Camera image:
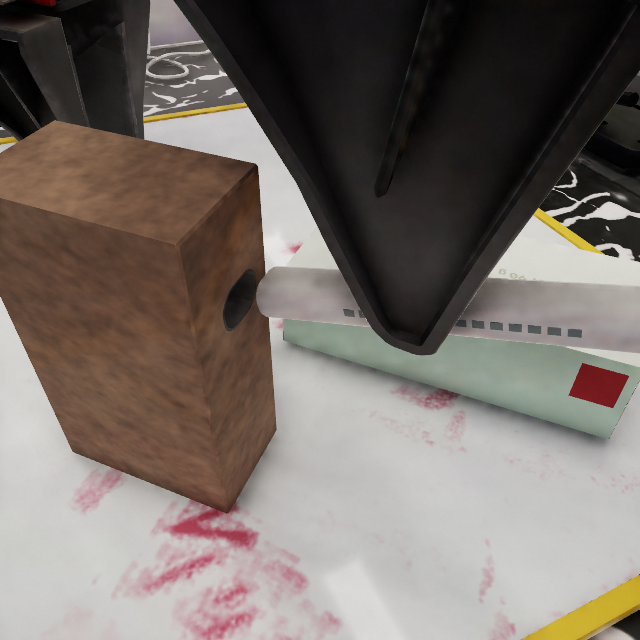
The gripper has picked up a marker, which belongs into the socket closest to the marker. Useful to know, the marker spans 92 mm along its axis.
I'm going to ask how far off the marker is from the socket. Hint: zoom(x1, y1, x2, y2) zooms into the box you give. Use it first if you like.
zoom(210, 200, 380, 370)
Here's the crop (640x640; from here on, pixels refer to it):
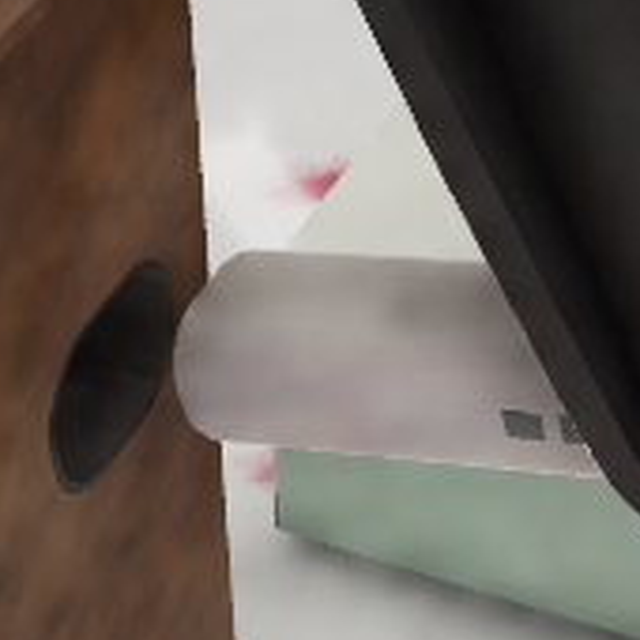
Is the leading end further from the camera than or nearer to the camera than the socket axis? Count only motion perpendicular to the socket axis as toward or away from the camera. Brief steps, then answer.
Leading end at [218, 342], socket at [114, 376]
Gap along the axis ≈ 2.5 mm
Pushed straight in, it lands at [184, 332]
Its miss has a component of 55.6 px further from the camera
Scale that way ≈ 6.32 px/mm
Offset = 55.6 / 6.32 = 8.8 mm
Answer: Further
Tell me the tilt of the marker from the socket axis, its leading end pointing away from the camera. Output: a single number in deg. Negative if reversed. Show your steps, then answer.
If it were straight, the marker would be seen about 69° from end-on
It's seen about 59° from end-on
Its tail end leans 69 - 59 = 10° nearer to the camera, so its leading end points further from the camera
Answer: 10
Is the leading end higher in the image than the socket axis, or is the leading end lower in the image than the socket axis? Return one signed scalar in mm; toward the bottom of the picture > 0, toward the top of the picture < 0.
-3.8
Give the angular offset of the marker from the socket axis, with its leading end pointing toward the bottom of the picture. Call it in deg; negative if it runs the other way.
10
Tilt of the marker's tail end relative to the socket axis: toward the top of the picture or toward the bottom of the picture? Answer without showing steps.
Up
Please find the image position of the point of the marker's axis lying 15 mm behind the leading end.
[429, 358]
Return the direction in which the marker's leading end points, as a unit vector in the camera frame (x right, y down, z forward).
[-0.90, -0.09, 0.43]
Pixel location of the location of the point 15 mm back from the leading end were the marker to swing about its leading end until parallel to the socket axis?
[436, 403]
